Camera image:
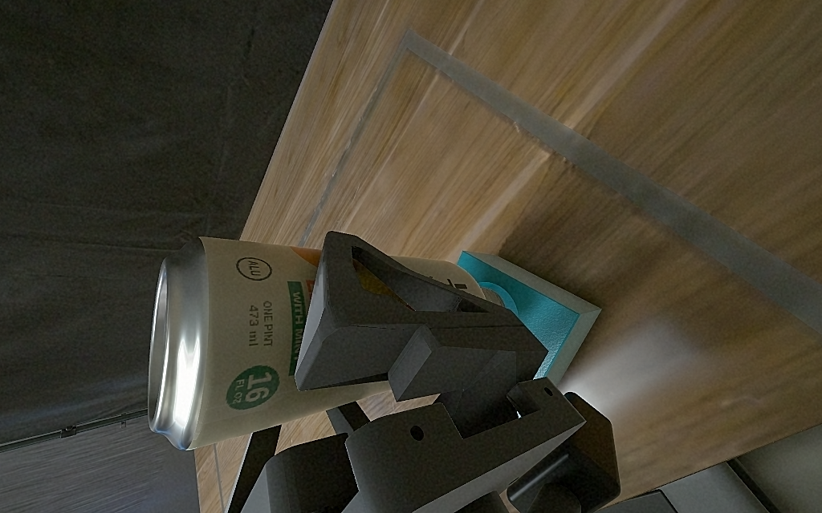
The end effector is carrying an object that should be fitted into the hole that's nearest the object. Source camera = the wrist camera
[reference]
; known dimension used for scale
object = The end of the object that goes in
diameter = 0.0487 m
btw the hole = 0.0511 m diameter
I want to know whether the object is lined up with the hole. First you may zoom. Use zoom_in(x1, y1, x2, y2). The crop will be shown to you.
zoom_in(220, 120, 560, 460)
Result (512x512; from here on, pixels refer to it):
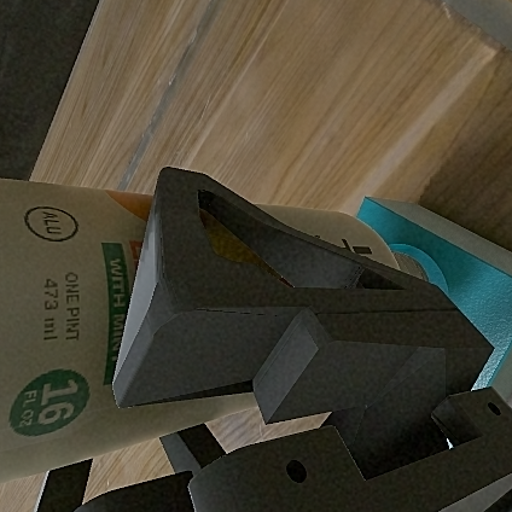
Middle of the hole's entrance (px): (398, 296)
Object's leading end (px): (399, 287)
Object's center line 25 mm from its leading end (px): (368, 290)
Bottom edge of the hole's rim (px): (409, 350)
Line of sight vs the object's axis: 33°
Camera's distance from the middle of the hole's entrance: 23.2 cm
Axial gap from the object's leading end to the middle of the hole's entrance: 3.2 mm
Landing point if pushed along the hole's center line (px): (403, 287)

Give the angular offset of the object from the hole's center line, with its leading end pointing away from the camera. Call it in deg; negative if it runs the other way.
-3

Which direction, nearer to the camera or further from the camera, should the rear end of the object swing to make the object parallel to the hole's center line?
Nearer

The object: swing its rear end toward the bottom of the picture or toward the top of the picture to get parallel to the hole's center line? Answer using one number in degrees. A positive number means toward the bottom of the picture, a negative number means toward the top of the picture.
1

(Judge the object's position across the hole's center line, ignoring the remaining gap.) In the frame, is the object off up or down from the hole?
up

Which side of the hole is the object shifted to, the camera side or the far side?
The camera side, 3.2 mm.
